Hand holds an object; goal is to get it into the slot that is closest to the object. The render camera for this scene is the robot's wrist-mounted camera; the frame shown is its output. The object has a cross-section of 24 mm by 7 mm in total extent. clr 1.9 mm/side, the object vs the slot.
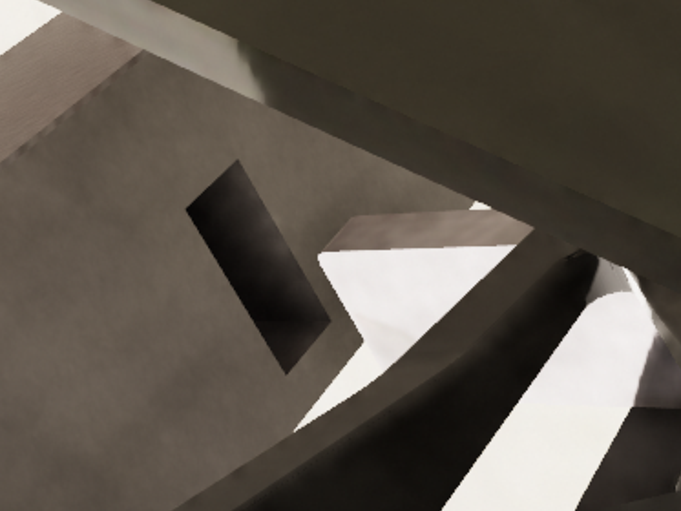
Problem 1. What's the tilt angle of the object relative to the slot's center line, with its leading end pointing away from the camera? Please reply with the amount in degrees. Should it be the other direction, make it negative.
0.7
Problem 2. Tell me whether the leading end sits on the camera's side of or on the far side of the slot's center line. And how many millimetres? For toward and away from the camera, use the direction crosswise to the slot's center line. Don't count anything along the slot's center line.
Far side, 2.4 mm
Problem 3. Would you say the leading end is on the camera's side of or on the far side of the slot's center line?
Far side
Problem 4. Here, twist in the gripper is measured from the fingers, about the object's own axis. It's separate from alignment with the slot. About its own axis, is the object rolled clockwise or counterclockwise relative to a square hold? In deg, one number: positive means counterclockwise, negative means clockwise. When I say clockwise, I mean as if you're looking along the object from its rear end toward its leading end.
0.5
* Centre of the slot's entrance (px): (262, 268)
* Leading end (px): (372, 308)
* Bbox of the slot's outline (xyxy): [184, 158, 331, 375]
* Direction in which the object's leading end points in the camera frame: [-0.85, 0.10, 0.52]
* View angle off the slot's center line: 43.3°
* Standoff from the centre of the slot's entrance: 17.2 mm
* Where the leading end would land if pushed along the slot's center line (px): (275, 309)
